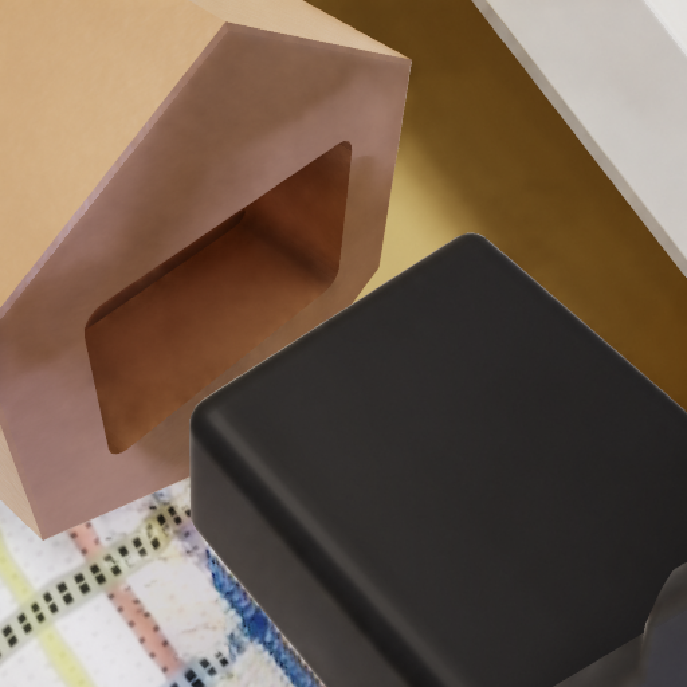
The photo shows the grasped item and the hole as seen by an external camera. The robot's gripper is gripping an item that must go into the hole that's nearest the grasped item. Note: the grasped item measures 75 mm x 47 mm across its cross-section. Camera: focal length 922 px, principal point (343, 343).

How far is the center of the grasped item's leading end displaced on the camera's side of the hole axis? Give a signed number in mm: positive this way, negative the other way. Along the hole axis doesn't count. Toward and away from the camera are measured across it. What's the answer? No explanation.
-0.4
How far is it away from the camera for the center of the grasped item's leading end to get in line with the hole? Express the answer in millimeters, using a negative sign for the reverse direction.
-0.4
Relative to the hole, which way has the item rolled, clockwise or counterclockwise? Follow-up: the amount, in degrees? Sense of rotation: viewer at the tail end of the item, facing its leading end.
Counterclockwise, 1°
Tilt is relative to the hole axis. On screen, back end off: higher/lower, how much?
Lower, 9°
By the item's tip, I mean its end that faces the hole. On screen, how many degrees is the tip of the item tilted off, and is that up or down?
9°, up
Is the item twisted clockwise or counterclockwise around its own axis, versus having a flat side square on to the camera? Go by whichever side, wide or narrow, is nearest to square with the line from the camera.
Clockwise
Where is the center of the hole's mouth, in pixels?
(233, 296)
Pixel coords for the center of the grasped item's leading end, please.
(326, 368)
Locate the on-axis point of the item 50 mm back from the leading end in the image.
(499, 545)
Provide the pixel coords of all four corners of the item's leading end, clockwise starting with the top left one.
(184, 404), (469, 222), (425, 343), (185, 512)
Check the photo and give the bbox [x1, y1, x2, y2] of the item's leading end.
[184, 222, 469, 512]
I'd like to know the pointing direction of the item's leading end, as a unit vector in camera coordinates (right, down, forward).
[-0.66, -0.66, 0.36]
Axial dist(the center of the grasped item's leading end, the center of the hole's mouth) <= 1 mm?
No
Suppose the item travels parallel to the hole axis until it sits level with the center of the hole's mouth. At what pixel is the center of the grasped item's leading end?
(232, 299)
